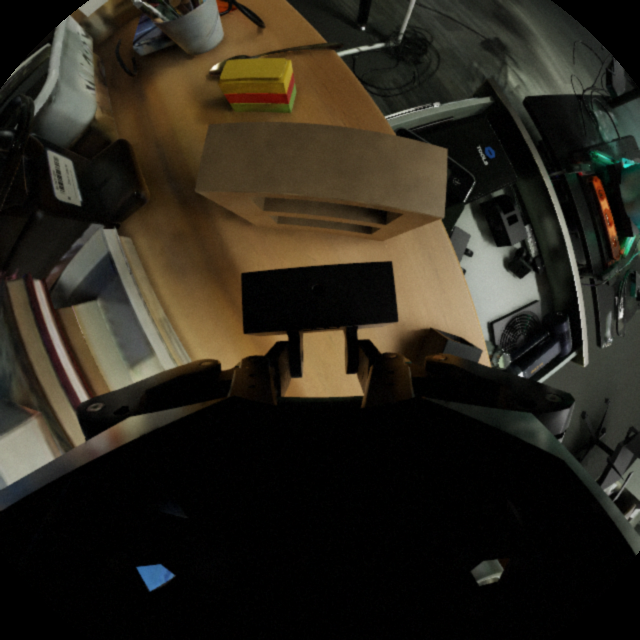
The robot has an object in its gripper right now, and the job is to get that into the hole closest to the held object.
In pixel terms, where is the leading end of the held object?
x=316, y=274
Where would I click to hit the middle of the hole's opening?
x=324, y=210
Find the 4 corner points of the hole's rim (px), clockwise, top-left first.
x=246, y=196, x=403, y=214, x=386, y=225, x=263, y=211
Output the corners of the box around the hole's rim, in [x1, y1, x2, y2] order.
[246, 196, 403, 225]
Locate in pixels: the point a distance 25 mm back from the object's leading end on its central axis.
x=320, y=319
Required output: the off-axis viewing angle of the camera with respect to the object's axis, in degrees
75.2
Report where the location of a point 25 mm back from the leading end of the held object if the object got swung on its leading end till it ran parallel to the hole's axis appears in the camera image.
x=311, y=319
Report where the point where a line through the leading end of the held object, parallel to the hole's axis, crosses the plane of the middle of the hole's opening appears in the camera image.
x=324, y=208
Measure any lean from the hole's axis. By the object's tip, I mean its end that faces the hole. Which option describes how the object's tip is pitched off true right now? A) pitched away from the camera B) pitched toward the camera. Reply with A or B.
A
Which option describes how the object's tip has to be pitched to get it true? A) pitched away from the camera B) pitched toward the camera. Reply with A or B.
B
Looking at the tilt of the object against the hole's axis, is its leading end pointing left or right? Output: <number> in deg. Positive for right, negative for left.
-10.6
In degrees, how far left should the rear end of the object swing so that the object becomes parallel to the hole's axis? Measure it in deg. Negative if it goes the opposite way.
10.6
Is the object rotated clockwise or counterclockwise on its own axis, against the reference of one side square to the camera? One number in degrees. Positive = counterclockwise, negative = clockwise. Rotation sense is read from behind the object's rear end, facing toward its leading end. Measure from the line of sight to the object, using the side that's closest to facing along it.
0.0
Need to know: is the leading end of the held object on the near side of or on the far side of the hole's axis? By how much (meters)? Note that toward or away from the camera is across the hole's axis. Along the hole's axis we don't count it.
Hard to tell from this view: somewhere between 0.0100 m to the near side and 0.0030 m to the far side. I'd look again from closer, or from another side.
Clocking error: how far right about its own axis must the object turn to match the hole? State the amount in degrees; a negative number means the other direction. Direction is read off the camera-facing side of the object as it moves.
0.2
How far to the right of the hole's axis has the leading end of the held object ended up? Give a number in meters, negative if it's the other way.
-0.0001
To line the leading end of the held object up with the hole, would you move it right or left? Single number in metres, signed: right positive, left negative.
0.0001
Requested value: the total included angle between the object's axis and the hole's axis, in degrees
20.0
